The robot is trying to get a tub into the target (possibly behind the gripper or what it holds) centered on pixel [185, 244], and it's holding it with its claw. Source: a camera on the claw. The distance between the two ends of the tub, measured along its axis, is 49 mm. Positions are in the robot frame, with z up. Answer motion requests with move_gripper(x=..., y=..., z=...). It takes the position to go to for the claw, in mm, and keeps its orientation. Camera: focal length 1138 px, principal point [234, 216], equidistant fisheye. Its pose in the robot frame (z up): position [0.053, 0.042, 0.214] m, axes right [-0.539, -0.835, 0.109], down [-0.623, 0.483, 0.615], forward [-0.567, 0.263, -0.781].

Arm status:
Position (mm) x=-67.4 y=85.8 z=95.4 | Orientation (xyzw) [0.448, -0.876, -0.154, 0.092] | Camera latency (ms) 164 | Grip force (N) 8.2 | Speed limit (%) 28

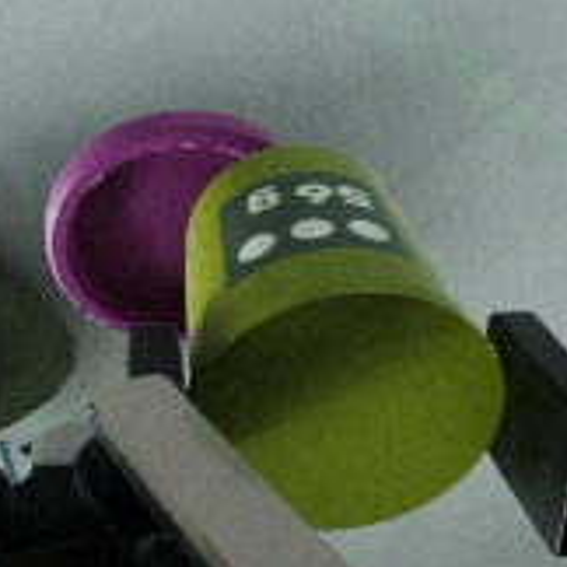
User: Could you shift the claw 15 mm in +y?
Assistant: move_gripper(x=-67.4, y=100.8, z=95.4)
